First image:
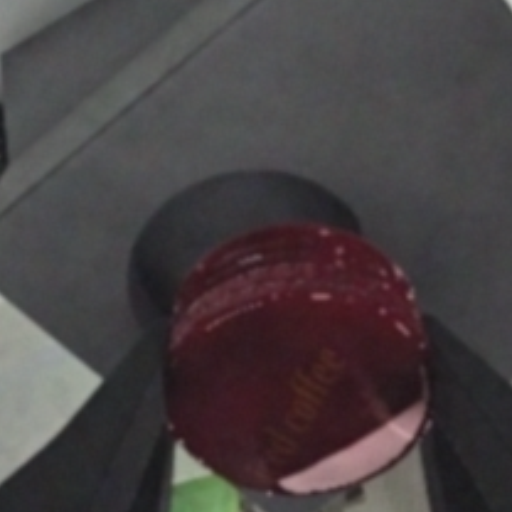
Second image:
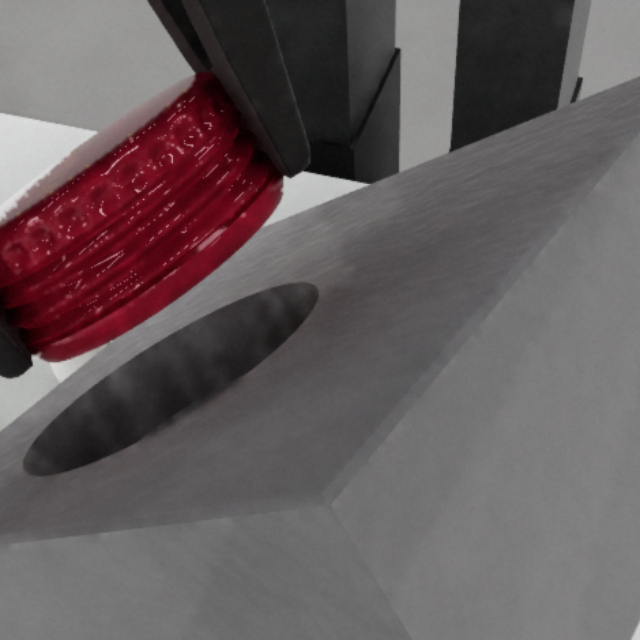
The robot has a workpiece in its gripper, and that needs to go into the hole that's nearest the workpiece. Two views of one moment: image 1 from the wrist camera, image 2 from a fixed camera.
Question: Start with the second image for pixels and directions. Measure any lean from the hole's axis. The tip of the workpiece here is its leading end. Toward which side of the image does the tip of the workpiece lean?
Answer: Right

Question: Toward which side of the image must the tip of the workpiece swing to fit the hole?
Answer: Left

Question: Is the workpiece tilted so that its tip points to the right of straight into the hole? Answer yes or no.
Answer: yes

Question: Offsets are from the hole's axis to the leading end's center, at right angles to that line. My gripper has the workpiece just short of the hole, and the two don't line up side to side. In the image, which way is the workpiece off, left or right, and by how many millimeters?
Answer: Right, 6.0 mm

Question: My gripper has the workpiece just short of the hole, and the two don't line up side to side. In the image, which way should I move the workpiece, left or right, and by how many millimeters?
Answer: Left, 6.0 mm

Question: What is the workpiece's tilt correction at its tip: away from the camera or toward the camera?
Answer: The tip needs 3° toward the camera.

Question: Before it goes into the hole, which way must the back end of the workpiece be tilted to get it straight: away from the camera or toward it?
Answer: The back end must be tilted 3° away from the camera.

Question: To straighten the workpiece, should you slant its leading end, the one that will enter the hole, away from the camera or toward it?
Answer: toward
